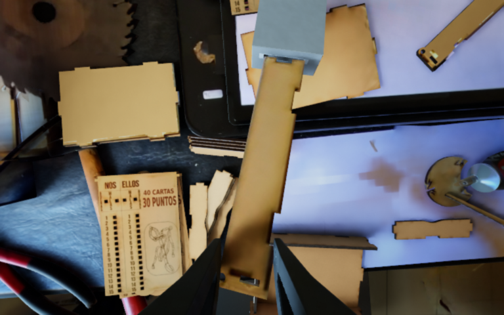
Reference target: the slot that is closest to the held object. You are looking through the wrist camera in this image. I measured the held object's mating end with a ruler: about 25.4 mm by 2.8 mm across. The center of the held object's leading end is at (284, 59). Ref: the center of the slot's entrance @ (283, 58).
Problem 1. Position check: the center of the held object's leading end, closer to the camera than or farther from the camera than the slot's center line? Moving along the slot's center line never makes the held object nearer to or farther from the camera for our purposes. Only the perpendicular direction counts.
Closer

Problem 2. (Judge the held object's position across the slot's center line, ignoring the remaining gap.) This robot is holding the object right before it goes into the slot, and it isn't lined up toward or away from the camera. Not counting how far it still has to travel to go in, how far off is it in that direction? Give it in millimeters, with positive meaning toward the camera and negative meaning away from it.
+3.4 mm

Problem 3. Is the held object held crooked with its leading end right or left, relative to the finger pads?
Right

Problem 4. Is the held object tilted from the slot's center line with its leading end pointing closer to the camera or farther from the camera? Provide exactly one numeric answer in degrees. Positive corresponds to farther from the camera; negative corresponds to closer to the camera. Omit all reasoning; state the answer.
-2

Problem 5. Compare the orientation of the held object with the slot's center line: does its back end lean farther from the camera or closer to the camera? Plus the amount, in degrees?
2° farther

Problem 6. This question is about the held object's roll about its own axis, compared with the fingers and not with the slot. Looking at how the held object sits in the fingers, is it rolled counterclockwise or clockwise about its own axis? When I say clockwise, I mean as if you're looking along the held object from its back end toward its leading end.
Counterclockwise

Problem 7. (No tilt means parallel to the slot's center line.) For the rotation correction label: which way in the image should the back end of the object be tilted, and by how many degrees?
Right, 3°

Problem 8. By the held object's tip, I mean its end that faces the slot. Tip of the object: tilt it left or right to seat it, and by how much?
Left by 3°

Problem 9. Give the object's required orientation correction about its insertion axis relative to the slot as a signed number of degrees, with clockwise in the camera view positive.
6°

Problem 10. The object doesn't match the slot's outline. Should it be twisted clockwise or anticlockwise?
clockwise

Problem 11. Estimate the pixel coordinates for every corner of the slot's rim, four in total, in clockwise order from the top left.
(263, 54), (304, 59), (302, 63), (263, 58)

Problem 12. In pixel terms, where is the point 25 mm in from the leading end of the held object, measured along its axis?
(277, 95)

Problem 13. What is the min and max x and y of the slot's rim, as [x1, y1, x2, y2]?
[263, 54, 304, 63]

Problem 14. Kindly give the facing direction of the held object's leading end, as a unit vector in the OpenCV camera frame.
[0.19, -0.96, 0.22]

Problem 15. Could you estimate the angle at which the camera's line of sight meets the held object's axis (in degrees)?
51

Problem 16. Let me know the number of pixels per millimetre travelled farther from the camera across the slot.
1.1

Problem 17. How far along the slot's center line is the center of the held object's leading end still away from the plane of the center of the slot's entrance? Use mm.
3.8 mm

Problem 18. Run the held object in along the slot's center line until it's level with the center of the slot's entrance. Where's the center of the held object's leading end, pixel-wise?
(284, 54)

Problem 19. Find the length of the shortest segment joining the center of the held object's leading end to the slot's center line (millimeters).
3.5

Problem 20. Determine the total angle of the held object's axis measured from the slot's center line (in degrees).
4
